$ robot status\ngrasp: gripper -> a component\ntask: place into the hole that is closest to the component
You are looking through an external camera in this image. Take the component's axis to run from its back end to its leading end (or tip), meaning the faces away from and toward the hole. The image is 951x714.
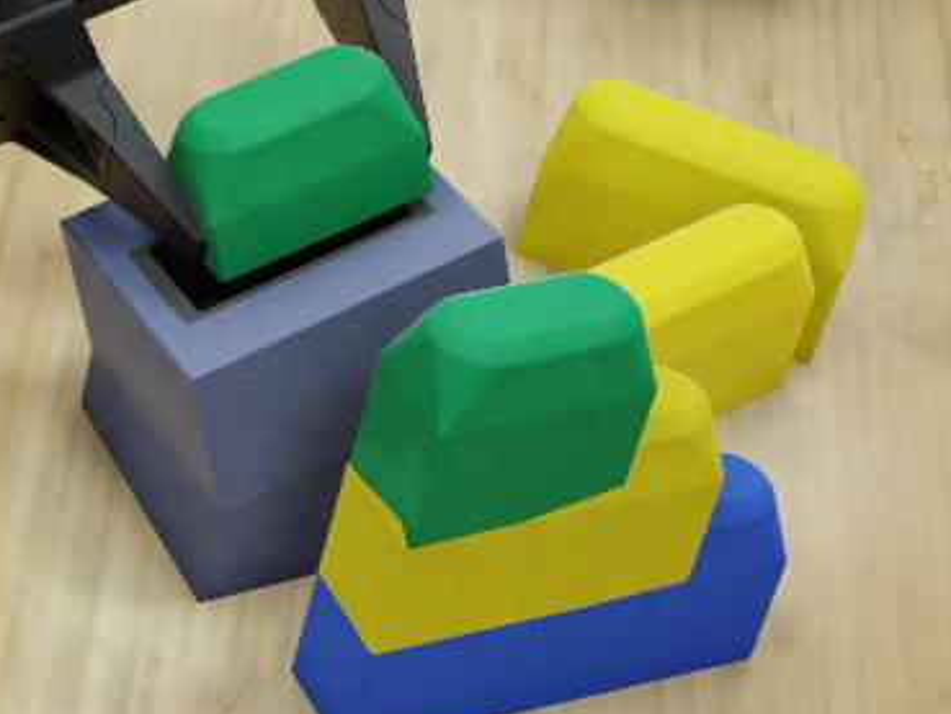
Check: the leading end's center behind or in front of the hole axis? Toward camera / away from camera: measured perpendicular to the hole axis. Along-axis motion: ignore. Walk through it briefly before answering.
Leading end at (302, 207), hole at (280, 232)
Gap along the axis ≈ 3.6 mm
Pushed straight in, it lands at (305, 218)
Its miss has a component of 8.7 px away from the viewer
Scale that way ≈ 2.31 px/mm
Offset = 8.7 / 2.31 = 3.8 mm
So: behind
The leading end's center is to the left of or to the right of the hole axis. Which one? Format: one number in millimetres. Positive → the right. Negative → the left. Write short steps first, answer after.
Leading end at (302, 207), hole at (280, 232)
Gap along the axis ≈ 3.6 mm
Pushed straight in, it lands at (305, 218)
Its miss has a component of 27.2 px to the right
Scale that way ≈ 3.74 px/mm
Offset = 27.2 / 3.74 = 7.3 mm
So: 7.3
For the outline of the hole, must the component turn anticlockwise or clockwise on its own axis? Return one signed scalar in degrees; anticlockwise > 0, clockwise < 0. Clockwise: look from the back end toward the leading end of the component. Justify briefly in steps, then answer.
Across its leading end, its midline runs from (196, 254) to (407, 162)
Matched to the hole, that would run from (196, 254) to (407, 161)
So it's rolled about 1° clockwise
So: 1
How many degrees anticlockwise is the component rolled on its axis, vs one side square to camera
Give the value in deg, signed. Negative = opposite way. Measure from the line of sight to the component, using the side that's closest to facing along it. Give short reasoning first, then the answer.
Across its leading end, its midline runs from (196, 254) to (407, 162)
Square to the camera, that would run from (185, 231) to (420, 184)
So it's rolled about 20° anticlockwise
So: 20
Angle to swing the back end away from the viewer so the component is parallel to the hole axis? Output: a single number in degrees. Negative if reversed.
-1
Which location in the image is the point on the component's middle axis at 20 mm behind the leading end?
(291, 148)
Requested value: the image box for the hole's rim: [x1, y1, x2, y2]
[146, 155, 415, 312]
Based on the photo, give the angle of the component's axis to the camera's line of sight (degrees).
53
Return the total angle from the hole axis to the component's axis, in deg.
1
